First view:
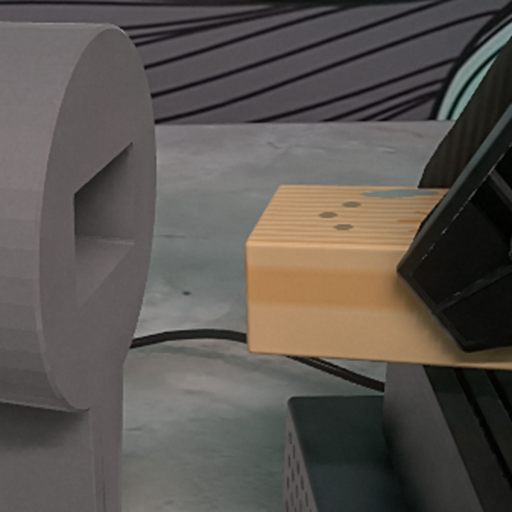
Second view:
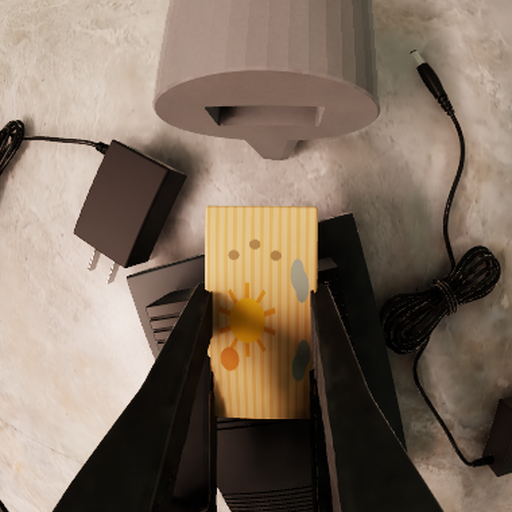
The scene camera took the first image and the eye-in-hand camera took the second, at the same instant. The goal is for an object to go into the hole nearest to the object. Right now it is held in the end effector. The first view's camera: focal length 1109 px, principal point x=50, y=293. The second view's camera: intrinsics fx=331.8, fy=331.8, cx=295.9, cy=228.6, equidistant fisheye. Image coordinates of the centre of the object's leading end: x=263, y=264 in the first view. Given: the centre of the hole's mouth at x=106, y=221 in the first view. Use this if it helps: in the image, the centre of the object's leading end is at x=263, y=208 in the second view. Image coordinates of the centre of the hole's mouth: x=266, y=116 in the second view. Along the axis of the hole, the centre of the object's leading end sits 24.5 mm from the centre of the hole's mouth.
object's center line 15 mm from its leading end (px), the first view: x=367, y=268
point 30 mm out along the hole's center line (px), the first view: x=302, y=237
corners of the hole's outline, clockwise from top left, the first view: x=73, y=194, x=132, y=141, x=134, y=244, x=77, y=311
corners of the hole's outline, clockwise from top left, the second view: x=203, y=107, x=325, y=106, x=318, y=126, x=218, y=126
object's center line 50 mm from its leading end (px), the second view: x=263, y=381
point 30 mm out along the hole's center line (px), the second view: x=263, y=229
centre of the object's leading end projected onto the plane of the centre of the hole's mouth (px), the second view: x=265, y=121
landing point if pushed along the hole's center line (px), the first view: x=106, y=250

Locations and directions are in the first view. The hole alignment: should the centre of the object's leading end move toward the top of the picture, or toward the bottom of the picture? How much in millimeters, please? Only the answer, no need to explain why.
up, 4.5 mm

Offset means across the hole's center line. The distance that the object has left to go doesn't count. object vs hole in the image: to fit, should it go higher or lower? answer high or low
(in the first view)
high

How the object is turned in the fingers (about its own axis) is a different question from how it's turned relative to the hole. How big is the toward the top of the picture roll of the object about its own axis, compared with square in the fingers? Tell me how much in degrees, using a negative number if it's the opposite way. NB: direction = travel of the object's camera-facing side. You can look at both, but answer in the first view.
0

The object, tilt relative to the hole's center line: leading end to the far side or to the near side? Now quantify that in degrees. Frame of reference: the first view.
far side, 1 degree

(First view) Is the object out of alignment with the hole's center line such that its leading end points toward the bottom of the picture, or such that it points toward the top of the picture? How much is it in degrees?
down, 3 degrees

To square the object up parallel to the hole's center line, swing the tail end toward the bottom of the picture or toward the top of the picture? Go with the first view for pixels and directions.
down

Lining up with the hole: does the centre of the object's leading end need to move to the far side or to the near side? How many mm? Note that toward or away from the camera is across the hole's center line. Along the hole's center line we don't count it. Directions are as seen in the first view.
near side, 1.2 mm

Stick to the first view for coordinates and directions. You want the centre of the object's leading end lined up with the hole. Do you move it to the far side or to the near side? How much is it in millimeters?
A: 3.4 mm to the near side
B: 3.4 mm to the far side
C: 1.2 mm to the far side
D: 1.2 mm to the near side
D
